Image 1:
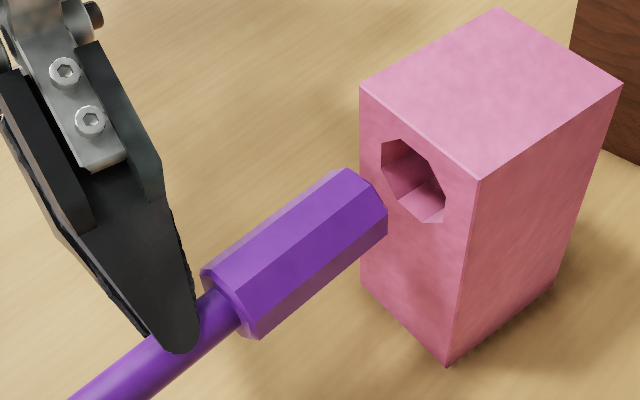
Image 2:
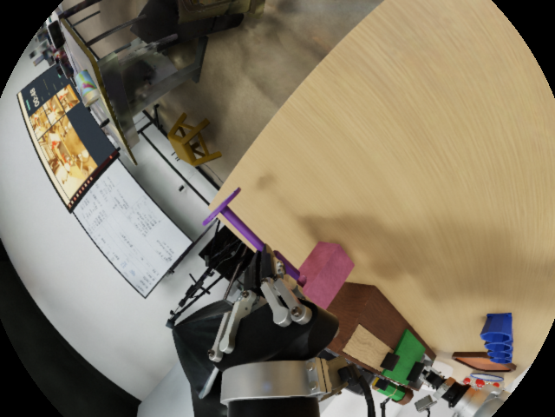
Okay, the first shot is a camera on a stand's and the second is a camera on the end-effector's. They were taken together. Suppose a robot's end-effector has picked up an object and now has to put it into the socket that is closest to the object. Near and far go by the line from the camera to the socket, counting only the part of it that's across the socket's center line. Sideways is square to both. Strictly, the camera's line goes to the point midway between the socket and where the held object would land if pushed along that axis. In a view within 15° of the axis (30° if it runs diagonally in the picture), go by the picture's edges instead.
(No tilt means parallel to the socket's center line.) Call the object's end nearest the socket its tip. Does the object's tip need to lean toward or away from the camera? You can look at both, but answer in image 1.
It needs to lean toward the camera.

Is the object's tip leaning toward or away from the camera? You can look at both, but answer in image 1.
It's leaning away from the camera.

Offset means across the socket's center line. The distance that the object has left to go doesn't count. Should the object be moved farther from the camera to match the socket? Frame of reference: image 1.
No

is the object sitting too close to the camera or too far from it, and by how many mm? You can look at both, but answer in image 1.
too far from the camera, 1.5 mm

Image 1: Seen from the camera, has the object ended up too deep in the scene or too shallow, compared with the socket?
Too deep

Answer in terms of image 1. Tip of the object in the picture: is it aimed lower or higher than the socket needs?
higher

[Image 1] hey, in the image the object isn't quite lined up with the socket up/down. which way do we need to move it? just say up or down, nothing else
down

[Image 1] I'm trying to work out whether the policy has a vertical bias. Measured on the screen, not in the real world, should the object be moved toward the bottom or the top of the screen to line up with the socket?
Bottom

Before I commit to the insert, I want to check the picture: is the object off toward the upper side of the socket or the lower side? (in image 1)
It's off toward the upper side in the picture.
